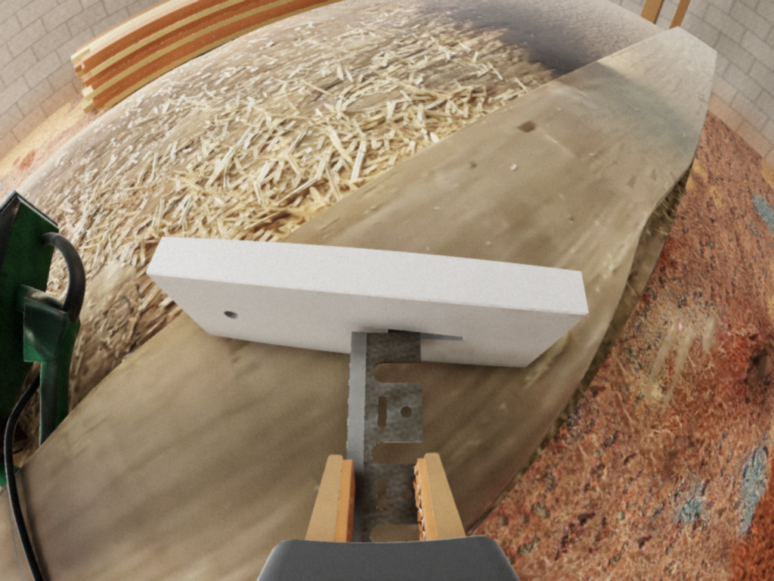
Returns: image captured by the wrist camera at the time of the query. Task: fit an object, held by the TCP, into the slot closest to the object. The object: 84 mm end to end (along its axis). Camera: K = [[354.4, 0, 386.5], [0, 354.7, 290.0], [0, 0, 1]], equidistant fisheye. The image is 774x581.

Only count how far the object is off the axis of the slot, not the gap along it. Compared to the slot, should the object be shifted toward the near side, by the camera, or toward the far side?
Toward the far side, 6.0 mm.

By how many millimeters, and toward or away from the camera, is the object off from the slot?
6.0 mm toward the camera.

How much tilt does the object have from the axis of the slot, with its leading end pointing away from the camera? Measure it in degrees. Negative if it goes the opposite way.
0
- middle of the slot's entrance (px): (425, 336)
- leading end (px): (385, 333)
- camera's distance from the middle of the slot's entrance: 13.4 cm
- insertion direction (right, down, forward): [0.10, -0.87, 0.48]
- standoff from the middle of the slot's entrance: 2.6 mm
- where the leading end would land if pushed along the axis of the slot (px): (386, 326)
